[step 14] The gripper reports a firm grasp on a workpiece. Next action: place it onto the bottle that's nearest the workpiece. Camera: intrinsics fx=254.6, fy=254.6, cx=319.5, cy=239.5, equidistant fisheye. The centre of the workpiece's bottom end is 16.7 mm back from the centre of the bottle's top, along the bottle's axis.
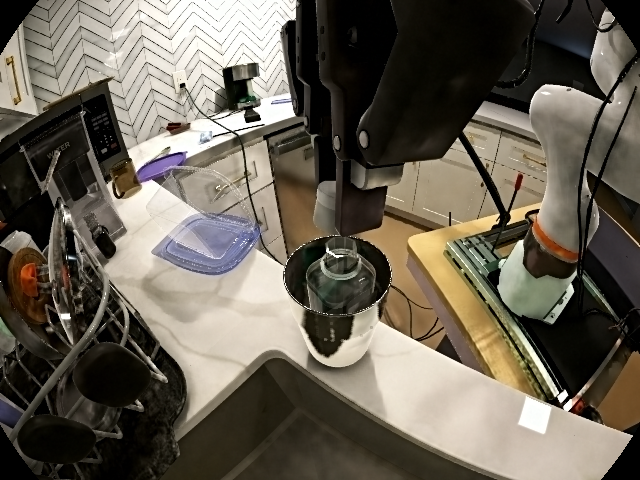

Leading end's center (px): [335, 222]
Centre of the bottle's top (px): [340, 246]
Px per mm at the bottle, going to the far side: 1.2
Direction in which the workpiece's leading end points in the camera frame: [-0.14, 0.80, 0.58]
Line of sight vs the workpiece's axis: 59°
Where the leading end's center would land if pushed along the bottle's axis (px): [336, 247]
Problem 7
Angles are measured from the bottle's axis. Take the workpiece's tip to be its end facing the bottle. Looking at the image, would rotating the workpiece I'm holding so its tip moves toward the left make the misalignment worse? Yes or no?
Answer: Yes
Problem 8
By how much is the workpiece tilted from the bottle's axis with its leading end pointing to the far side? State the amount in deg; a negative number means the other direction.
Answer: -5
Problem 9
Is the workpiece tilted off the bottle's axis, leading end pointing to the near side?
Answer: Yes
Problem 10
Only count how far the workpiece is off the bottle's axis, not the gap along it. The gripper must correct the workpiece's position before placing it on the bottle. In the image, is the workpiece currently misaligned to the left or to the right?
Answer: To the left
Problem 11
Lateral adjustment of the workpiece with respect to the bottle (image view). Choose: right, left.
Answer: Right
